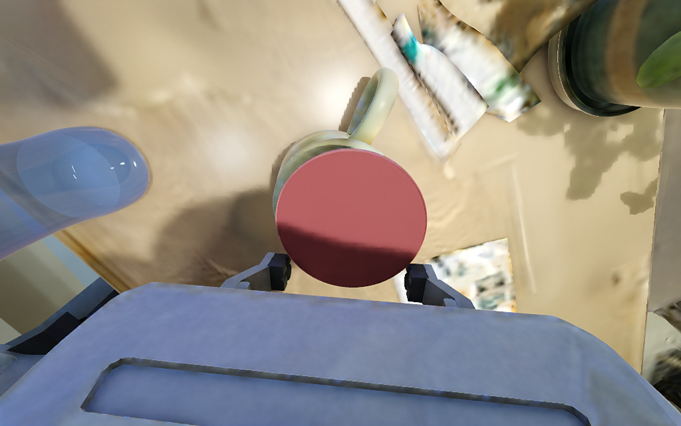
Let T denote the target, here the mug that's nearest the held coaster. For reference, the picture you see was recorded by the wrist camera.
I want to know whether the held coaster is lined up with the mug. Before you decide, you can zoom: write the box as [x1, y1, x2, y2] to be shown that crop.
[210, 80, 450, 320]
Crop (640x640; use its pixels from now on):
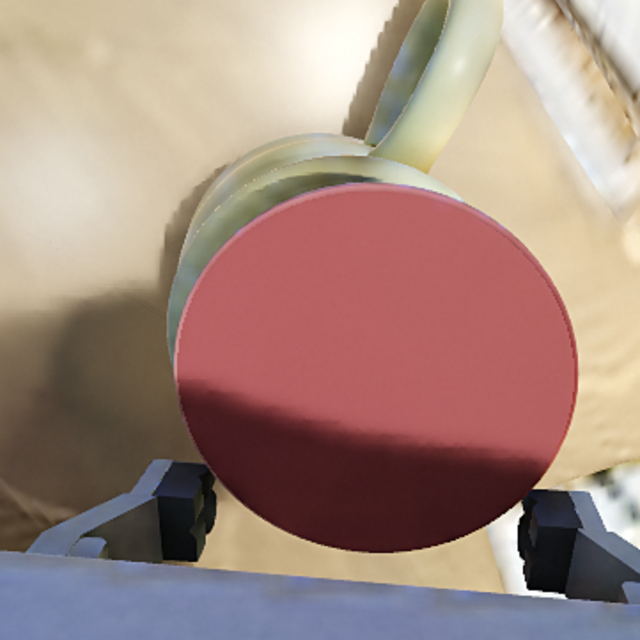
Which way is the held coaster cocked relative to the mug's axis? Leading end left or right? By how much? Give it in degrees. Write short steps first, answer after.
Leading end at (371, 383)
10 mm back along its center line: (369, 403)
If it were straight, that would be at (379, 403)
The difference has a component of 9.4 px left
At about 4.7 px/mm, that's 9.4 / 4.7 = 2.0 mm
Its rear end leans asin(2.0 / 10) = 12° that way, so its leading end points right
Answer: 12° right
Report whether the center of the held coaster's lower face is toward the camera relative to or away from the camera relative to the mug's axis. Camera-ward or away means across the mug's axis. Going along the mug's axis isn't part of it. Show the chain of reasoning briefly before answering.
Leading end at (371, 383), mug at (348, 344)
Gap along the axis ≈ 35.6 mm
Pushed straight on, it lands at (351, 329)
Its miss has a component of 12.6 px toward the camera
Scale that way ≈ 3.34 px/mm
Offset = 12.6 / 3.34 = 3.8 mm
Answer: toward
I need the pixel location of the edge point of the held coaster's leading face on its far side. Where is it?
(426, 539)
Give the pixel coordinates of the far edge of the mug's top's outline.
(398, 476)
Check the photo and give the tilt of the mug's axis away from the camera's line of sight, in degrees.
23
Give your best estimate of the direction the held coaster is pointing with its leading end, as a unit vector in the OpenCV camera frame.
[0.08, -0.38, 0.92]
